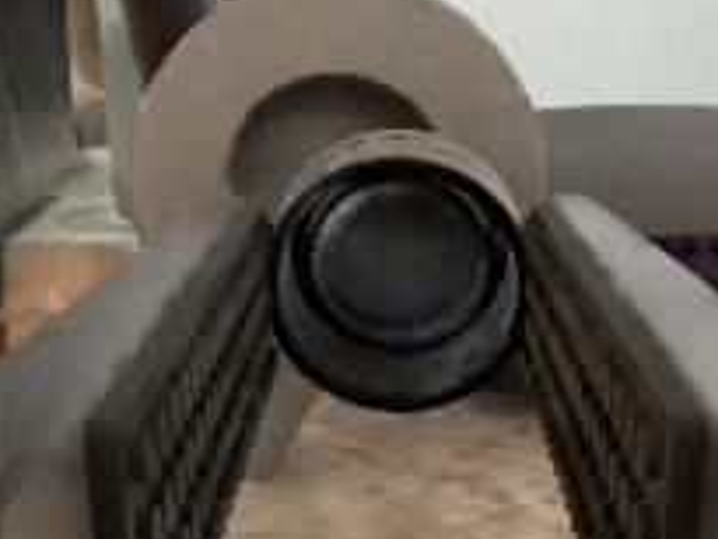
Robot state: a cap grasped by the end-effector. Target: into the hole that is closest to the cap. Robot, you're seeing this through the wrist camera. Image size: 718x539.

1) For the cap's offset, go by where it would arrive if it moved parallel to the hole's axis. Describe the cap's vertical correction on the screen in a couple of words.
Move it up
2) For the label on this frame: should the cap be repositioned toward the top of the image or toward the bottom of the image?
Top
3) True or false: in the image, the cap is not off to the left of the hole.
True
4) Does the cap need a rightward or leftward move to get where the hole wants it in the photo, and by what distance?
Leftward, 8.5 mm
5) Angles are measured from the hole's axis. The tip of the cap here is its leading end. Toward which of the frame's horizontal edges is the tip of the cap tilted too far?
Toward the top edge
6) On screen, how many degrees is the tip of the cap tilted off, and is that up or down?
4°, up
